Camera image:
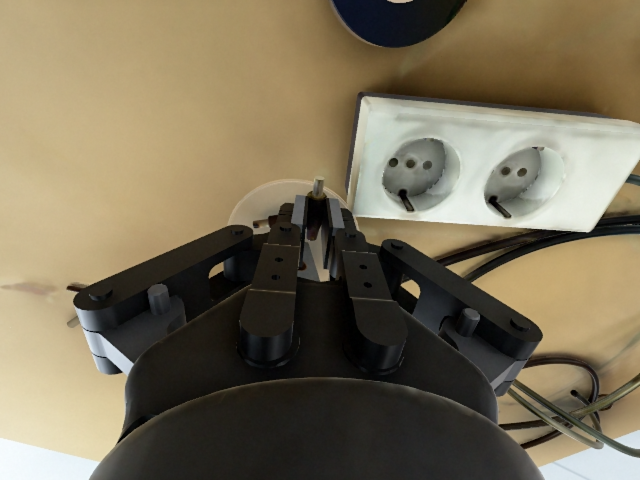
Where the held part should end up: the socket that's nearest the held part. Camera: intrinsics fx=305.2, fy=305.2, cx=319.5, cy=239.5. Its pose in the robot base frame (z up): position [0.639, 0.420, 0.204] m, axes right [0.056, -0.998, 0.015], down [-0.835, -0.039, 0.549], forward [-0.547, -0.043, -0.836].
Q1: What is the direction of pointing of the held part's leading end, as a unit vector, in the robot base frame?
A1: [-1.00, 0.07, -0.05]
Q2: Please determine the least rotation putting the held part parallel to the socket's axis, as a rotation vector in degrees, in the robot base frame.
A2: [1, 2, -15]
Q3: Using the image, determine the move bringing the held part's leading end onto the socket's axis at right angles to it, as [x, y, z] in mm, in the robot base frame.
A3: [-0.2, -0.7, -7.0]
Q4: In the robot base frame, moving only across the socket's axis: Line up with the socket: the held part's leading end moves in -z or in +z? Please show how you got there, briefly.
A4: Move right ≈ -0.8 mm, along [-0.31, -0.92, 0.22]
Move away from the camera ≈ 7.0 mm, along [-0.07, -0.21, -0.98]
z: -0.8 × 0.22 + 7.0 × -0.98 = -7.0 mm
Answer: -z
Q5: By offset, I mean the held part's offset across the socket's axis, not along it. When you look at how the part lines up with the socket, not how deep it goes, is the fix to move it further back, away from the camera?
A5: Yes
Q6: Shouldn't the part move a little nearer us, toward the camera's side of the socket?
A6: No
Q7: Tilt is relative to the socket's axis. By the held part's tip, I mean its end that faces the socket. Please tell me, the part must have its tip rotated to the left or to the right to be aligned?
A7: To the left.
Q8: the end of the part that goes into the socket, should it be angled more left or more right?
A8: left
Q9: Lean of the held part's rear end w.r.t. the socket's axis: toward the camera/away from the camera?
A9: toward
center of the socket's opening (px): (298, 264)
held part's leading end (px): (311, 238)
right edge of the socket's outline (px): (305, 268)
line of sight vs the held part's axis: 55 degrees
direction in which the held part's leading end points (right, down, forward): [-0.12, 0.81, 0.58]
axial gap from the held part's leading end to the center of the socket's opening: 26.1 mm
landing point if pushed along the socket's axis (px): (296, 271)
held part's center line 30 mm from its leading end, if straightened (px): (331, 194)
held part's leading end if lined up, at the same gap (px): (312, 232)
